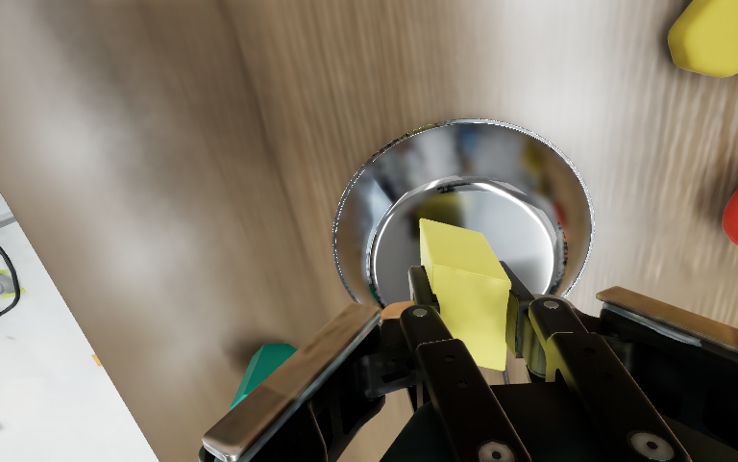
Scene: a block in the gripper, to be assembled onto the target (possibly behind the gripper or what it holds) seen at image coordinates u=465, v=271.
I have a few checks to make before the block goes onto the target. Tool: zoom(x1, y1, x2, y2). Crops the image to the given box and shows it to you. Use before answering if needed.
zoom(250, 0, 670, 420)
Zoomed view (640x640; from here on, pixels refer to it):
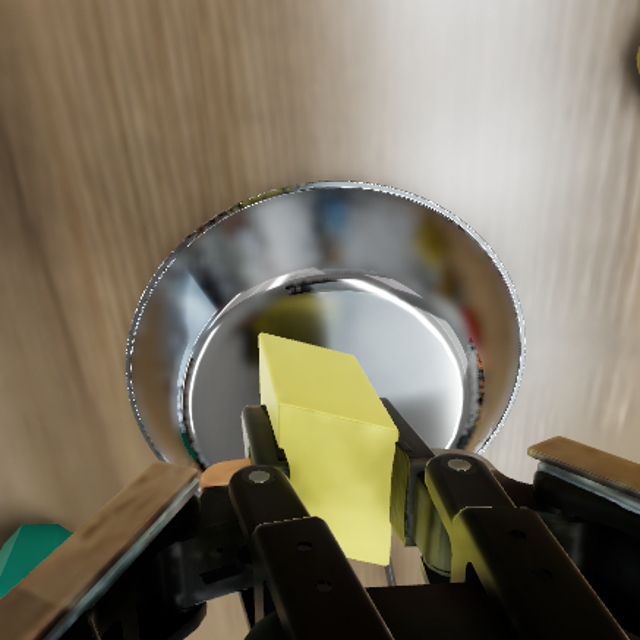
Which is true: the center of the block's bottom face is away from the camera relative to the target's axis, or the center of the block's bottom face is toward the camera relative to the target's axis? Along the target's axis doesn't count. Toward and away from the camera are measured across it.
Toward
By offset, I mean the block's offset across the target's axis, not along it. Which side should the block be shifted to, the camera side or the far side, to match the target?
The far side, 15 mm.
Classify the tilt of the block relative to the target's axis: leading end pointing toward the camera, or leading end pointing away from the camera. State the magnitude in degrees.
Away, 1°
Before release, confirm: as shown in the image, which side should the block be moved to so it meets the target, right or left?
Right
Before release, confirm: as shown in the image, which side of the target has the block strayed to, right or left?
Left
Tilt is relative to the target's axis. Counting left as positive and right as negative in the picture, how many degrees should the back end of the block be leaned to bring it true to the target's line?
4°
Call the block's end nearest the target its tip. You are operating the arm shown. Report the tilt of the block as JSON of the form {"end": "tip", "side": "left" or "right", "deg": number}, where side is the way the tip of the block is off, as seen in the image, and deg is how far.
{"end": "tip", "side": "left", "deg": 4}
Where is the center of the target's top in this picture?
(328, 413)
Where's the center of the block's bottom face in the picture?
(306, 404)
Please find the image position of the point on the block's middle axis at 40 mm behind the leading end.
(337, 489)
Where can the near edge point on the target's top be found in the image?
(298, 283)
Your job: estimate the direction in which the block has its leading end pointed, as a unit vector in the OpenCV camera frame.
[0.01, -0.42, 0.91]
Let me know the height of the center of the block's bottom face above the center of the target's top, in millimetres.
15 mm
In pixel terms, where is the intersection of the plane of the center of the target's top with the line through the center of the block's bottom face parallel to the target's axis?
(301, 379)
